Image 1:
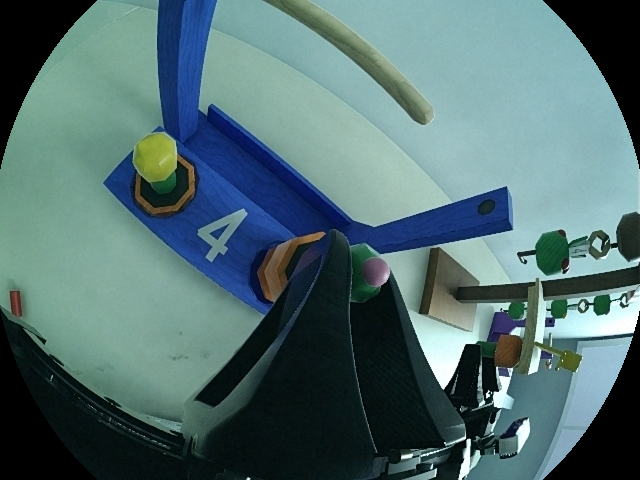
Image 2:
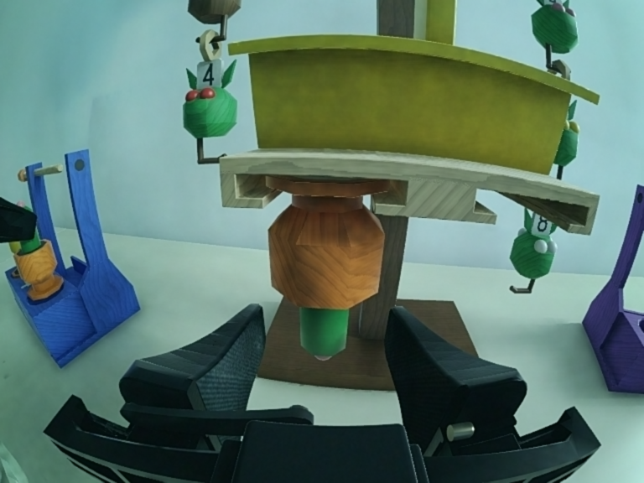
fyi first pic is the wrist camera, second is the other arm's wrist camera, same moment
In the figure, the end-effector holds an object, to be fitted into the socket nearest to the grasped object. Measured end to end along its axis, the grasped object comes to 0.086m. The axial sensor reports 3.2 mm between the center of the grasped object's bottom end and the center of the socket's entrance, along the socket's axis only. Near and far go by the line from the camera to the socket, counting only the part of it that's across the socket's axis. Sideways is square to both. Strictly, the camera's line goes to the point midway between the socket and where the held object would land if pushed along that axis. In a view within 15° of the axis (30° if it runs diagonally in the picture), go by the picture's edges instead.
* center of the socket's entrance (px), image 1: [283, 276]
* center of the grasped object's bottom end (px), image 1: [289, 276]
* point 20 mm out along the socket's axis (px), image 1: [294, 276]
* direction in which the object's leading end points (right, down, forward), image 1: [-0.47, 0.16, 0.87]
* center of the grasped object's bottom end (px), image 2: [45, 288]
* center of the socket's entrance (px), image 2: [44, 291]
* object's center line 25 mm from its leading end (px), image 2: [37, 265]
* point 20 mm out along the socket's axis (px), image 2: [37, 273]
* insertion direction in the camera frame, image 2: [-0.02, 0.92, 0.38]
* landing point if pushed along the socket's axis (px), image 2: [47, 291]
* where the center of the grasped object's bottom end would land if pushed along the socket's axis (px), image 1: [287, 276]
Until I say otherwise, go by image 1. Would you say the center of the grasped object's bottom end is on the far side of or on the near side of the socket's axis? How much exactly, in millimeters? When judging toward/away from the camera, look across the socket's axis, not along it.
2.9 mm to the far side
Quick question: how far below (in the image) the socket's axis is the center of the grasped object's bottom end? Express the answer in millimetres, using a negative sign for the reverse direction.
-0.3
